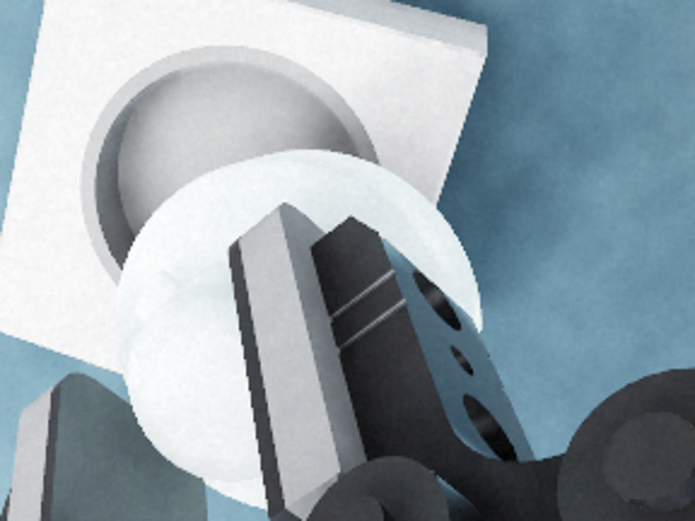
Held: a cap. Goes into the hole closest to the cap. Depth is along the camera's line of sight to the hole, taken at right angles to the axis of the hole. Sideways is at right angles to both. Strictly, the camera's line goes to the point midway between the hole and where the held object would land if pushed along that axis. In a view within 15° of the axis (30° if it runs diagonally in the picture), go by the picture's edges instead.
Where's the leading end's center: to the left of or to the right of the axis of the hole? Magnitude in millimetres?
Right, 18.3 mm
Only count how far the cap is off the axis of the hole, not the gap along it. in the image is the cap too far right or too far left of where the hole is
too far right
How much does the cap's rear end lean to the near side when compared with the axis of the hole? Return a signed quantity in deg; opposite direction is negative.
3
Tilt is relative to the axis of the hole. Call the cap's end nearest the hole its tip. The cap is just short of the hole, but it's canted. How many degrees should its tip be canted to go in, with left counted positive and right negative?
+10°
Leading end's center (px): x=310, y=314
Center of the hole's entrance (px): x=226, y=201
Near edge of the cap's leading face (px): x=401, y=177
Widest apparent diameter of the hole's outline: 279 px
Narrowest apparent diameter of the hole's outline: 262 px
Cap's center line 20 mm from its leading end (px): x=260, y=352
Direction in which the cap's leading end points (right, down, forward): [0.42, -0.14, 0.90]
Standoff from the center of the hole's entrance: 31.0 mm
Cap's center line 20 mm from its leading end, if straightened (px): x=284, y=378
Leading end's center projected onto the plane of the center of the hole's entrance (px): x=340, y=242
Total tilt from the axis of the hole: 11°
